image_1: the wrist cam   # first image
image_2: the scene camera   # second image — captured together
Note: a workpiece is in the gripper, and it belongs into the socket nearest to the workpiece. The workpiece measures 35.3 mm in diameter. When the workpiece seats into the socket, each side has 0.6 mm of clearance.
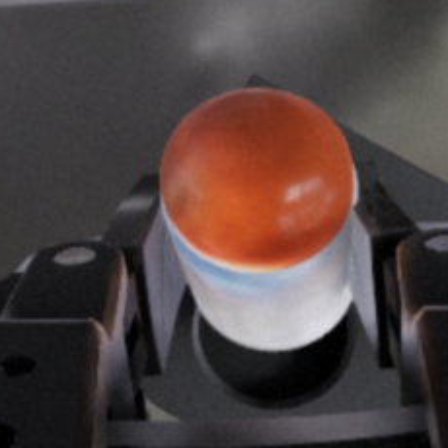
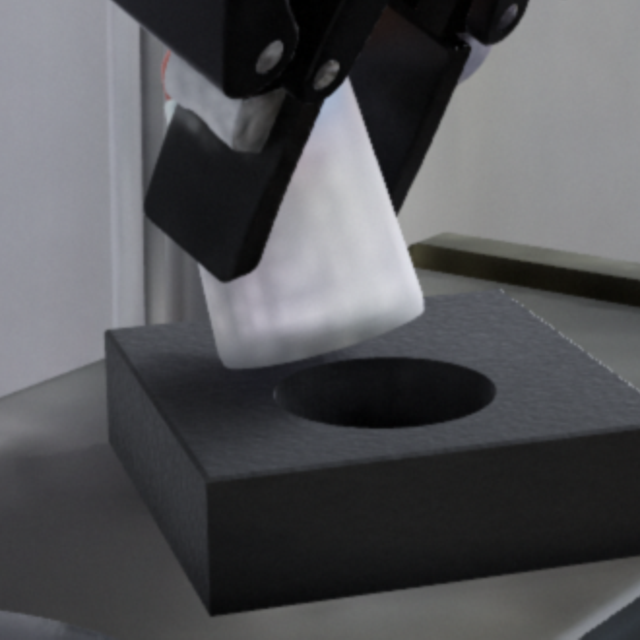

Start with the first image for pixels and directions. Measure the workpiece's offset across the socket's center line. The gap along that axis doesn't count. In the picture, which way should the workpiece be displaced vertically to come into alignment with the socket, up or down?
Down
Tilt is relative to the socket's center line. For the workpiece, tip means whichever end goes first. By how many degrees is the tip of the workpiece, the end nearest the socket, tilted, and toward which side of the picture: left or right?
4° to the right
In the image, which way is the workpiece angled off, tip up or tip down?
Tip down
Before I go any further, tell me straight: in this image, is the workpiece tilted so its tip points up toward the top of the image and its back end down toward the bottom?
No
